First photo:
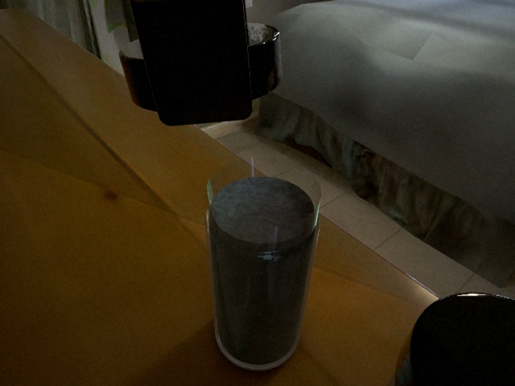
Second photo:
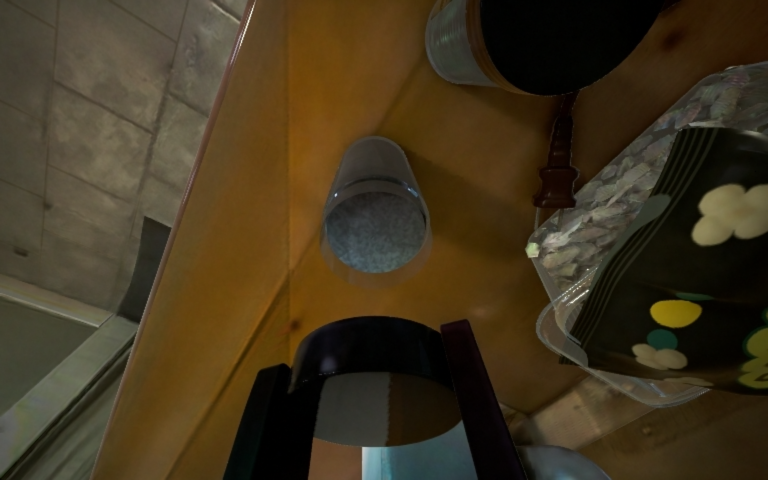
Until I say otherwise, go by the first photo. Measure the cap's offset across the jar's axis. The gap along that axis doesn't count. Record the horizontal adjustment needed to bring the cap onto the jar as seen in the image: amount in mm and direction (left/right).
17.5 mm right

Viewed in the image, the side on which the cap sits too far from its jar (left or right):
Left

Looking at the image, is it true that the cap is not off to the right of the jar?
Yes

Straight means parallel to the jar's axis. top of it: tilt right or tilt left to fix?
right

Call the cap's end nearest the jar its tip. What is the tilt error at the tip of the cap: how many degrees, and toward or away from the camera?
4° toward the camera

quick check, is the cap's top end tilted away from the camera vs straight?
yes

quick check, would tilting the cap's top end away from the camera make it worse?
yes

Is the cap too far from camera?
Yes

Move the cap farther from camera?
No
